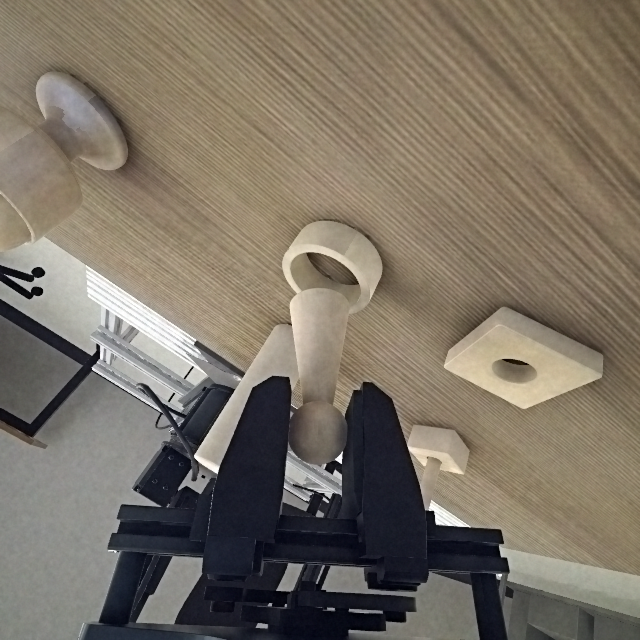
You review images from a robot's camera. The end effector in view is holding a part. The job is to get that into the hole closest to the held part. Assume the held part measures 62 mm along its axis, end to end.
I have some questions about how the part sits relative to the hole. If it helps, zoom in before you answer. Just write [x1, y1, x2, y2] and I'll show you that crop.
[100, 170, 460, 530]
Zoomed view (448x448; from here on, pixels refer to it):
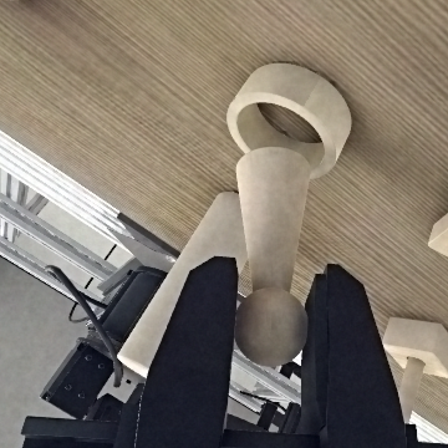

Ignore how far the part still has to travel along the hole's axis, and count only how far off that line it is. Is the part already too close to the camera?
Yes

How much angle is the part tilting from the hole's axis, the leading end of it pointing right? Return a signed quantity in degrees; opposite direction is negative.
-22

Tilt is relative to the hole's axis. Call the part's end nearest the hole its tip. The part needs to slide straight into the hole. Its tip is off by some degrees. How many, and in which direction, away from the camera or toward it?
10 degrees, away from the camera.

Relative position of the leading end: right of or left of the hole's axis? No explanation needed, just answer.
Right
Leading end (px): [273, 170]
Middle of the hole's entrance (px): [279, 140]
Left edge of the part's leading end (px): [237, 161]
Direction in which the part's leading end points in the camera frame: [0.01, -0.80, 0.60]
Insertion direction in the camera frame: [0.42, -0.75, 0.52]
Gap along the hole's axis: 13 mm
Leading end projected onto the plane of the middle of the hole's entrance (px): [289, 142]
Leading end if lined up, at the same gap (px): [263, 167]
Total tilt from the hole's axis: 24°
